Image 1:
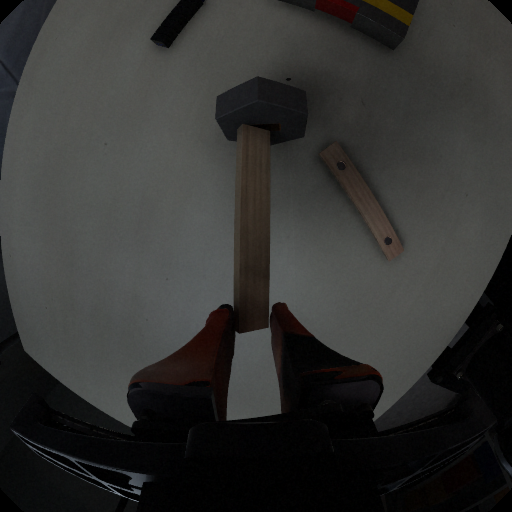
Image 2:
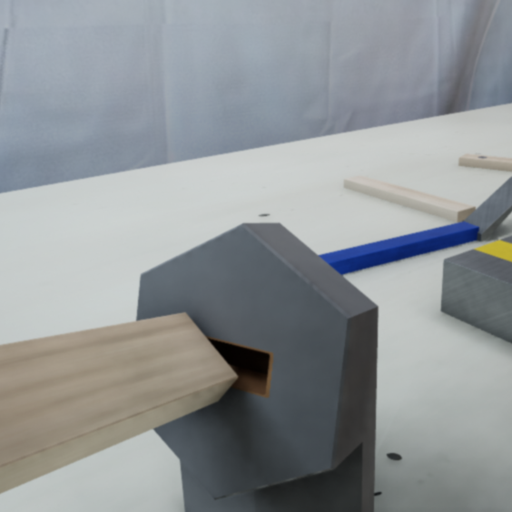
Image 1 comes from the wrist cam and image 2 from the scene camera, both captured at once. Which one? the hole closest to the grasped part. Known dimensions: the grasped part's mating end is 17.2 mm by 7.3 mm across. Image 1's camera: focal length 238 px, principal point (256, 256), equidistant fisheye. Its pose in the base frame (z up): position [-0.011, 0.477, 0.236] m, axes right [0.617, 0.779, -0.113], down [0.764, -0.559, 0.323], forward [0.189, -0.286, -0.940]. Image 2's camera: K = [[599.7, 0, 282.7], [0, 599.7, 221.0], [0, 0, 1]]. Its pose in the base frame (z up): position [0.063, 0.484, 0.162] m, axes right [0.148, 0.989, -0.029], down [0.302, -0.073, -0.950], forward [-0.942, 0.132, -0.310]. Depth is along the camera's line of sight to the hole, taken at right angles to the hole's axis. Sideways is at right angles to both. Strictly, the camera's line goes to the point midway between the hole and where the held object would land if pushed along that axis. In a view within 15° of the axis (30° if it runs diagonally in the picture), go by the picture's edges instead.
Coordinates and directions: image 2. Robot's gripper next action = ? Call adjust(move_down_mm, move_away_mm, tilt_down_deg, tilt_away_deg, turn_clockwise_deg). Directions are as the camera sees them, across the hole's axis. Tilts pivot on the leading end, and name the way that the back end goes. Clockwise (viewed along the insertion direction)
adjust(3.2, -4.2, 2, 0, -35)
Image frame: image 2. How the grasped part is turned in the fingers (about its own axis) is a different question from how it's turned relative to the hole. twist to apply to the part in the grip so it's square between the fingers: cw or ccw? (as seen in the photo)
ccw
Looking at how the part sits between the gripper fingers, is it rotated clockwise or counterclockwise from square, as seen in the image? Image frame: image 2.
Clockwise
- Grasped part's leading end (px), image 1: (253, 129)
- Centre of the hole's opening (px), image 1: (263, 127)
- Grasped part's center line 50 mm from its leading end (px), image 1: (252, 216)
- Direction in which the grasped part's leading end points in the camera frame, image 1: [0.01, -1.00, -0.01]
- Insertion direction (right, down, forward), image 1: [0.00, -1.00, -0.04]
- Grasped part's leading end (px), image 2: (201, 355)
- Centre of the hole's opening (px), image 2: (227, 363)
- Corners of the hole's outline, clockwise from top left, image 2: (191, 334), (269, 353), (265, 395), (188, 373)
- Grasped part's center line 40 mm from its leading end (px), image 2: (32, 406)
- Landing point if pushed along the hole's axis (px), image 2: (205, 354)
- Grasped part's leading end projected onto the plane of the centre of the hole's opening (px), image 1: (253, 127)
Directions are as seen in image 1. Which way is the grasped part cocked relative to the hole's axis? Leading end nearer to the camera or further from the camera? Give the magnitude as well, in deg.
Further, 1 deg
